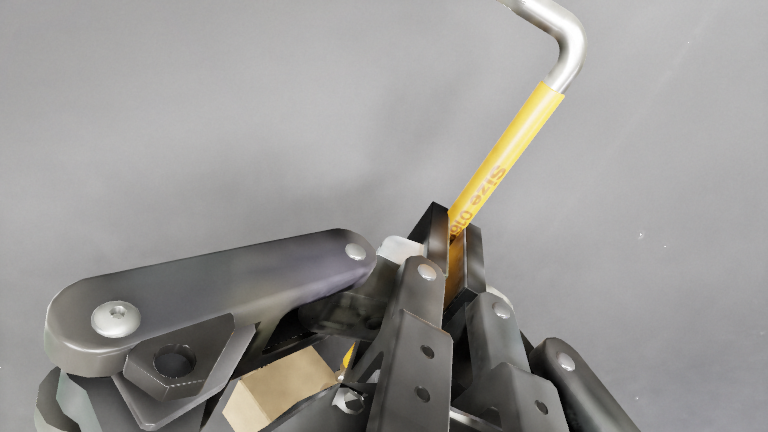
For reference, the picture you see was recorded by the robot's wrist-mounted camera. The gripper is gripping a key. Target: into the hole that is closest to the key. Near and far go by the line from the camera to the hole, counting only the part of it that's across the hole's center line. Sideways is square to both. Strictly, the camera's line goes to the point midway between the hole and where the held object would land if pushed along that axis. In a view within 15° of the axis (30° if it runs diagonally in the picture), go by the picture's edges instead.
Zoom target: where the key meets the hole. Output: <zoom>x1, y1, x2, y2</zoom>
<zoom>280, 330, 380, 430</zoom>
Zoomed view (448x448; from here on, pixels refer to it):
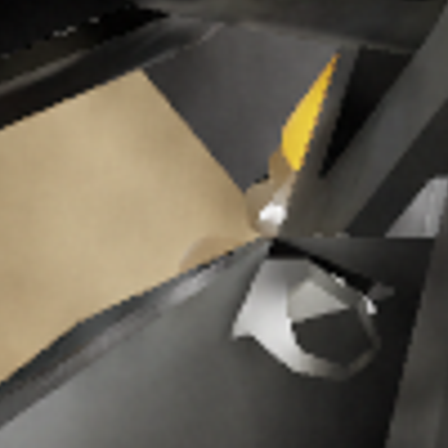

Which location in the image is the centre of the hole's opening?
[225, 280]

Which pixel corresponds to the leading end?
[268, 218]

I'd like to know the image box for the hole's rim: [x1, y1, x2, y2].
[179, 235, 271, 327]

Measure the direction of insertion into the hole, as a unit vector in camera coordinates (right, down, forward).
[-0.45, 0.75, 0.49]

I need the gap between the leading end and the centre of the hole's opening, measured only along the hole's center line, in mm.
2.2 mm

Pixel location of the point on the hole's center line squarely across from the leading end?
[235, 267]

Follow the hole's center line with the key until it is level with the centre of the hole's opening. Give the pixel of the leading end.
[259, 231]

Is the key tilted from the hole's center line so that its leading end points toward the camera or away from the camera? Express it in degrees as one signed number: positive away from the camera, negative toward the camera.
0

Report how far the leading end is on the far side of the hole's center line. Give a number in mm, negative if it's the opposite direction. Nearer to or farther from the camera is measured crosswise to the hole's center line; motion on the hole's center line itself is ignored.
6.8
